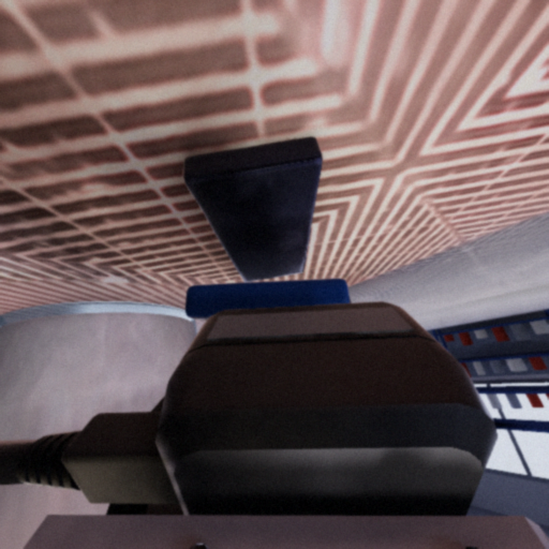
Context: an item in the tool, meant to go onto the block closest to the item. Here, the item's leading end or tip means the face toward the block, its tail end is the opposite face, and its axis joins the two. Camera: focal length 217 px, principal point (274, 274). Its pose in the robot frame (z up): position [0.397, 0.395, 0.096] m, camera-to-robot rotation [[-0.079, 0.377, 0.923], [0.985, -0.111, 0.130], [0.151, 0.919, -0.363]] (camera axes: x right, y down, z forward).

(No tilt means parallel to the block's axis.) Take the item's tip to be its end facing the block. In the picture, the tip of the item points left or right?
right
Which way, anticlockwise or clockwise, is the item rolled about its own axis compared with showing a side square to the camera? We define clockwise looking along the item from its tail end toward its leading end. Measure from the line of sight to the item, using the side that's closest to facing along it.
Anticlockwise
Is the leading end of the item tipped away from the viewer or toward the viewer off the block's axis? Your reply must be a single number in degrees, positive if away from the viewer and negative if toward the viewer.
-7
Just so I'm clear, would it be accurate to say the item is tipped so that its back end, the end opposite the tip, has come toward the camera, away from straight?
No
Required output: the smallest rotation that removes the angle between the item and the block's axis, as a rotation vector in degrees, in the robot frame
[-6, -8, 0]
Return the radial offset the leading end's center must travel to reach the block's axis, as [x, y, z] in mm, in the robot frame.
[4.3, 1.1, 0.0]
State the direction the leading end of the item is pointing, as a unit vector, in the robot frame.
[-0.13, 0.10, -0.99]
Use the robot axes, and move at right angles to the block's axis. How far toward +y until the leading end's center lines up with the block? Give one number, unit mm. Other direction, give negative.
1.1
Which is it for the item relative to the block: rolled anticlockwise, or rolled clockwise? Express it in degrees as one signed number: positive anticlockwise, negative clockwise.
1
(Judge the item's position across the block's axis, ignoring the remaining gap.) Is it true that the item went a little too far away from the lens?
No
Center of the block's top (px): (268, 246)
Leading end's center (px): (276, 304)
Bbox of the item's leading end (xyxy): [183, 275, 348, 313]
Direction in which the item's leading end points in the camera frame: [-0.04, -0.97, 0.25]
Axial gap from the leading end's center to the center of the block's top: 46.3 mm
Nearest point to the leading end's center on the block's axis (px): (277, 305)
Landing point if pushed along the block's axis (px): (266, 243)
